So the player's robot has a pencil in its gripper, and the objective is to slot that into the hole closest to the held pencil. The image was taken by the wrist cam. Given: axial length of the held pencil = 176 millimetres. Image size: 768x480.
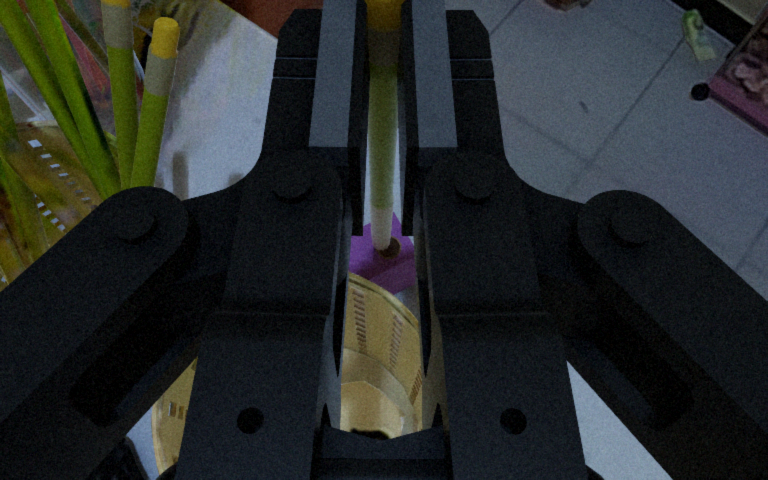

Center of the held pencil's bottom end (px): (381, 242)
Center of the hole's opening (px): (388, 247)
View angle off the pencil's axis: 13°
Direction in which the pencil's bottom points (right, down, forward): [-0.01, 0.22, 0.98]
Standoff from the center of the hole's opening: 4.6 mm
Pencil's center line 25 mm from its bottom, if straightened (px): (381, 216)
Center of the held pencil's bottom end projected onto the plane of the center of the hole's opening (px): (380, 246)

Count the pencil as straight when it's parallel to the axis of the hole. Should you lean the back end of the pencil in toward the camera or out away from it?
away
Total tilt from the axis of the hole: 10°
